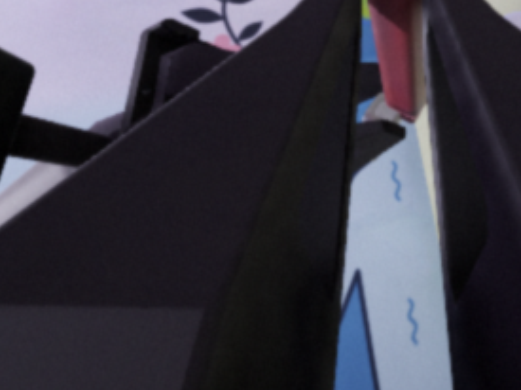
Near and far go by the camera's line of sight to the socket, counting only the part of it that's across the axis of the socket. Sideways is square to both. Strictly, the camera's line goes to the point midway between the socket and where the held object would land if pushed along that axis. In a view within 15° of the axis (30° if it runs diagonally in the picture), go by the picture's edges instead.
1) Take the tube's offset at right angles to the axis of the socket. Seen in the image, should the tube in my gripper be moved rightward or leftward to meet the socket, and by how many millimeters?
Leftward, 7.7 mm
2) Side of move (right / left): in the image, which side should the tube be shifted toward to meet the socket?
Left
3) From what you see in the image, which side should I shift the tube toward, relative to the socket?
The left
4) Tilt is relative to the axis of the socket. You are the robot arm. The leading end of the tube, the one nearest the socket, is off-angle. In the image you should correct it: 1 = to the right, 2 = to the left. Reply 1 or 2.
2
